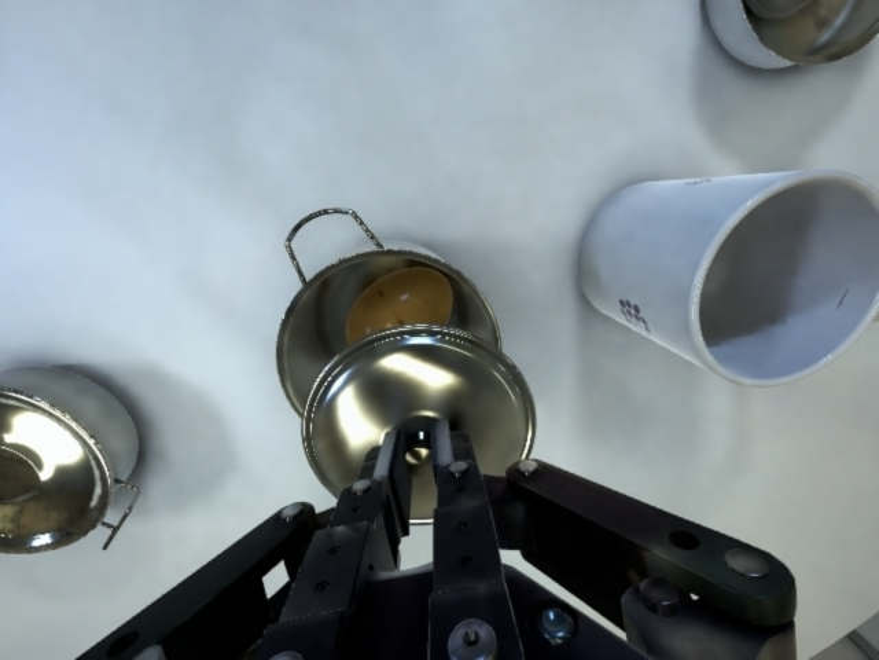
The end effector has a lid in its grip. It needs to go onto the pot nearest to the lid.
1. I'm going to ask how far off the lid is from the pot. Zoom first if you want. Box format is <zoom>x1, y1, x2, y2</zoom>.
<zoom>210, 180, 650, 620</zoom>
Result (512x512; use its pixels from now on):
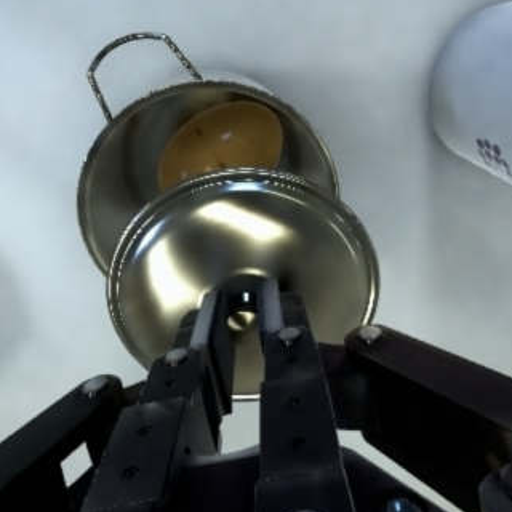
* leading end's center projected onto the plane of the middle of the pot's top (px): (243,275)

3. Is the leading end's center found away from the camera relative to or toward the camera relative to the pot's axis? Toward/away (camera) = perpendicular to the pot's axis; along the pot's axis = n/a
away

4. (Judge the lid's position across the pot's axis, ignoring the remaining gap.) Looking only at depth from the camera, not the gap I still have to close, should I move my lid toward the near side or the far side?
Toward the near side.
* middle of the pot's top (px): (212,212)
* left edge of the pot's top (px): (77,222)
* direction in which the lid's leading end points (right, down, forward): [-0.06, -0.34, 0.94]
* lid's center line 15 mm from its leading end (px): (246,322)

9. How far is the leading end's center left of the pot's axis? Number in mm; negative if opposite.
-10

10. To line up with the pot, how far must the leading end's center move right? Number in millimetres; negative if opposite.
-10

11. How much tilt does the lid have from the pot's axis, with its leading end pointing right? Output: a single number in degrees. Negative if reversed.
3
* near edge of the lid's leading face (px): (237,167)

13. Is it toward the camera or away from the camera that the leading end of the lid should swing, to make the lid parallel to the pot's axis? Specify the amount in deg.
away, 2 degrees

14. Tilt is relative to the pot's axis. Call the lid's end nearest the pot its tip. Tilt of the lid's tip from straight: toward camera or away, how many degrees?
Toward, 2°
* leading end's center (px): (245,295)
